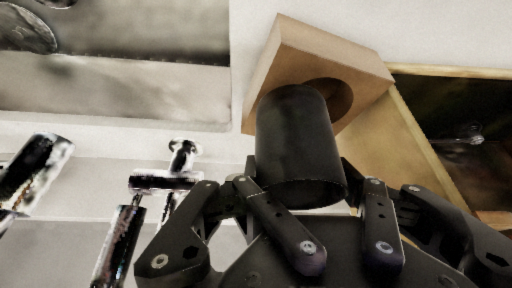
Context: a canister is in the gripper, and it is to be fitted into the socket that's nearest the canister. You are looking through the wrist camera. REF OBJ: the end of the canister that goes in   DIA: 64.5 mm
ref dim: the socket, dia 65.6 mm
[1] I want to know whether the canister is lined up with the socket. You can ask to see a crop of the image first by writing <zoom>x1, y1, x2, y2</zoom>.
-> <zoom>190, 20, 420, 250</zoom>
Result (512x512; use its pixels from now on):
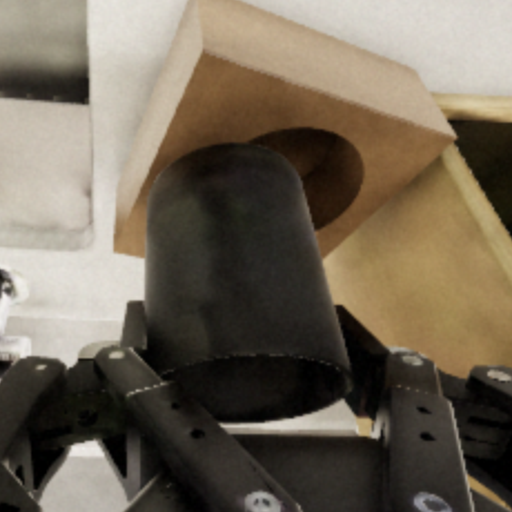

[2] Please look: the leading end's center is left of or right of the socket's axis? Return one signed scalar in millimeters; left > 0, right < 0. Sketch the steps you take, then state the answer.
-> Leading end at [222, 201], socket at [280, 194]
Gap along the axis ≈ 1.9 mm
Pushed straight in, it lands at [221, 198]
Its miss has a component of 58.0 px left
Scale that way ≈ 2.46 px/mm
Offset = 58.0 / 2.46 = 23.6 mm
=> 23.6

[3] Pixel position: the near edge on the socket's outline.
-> [273, 131]

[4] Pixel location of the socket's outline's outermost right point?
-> [364, 175]

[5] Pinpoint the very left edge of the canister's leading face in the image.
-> [150, 216]

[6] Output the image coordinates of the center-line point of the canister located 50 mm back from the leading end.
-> [233, 304]

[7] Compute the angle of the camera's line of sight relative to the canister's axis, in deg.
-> 47°

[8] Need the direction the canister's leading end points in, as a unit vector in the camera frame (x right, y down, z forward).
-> [0.01, -0.83, 0.56]
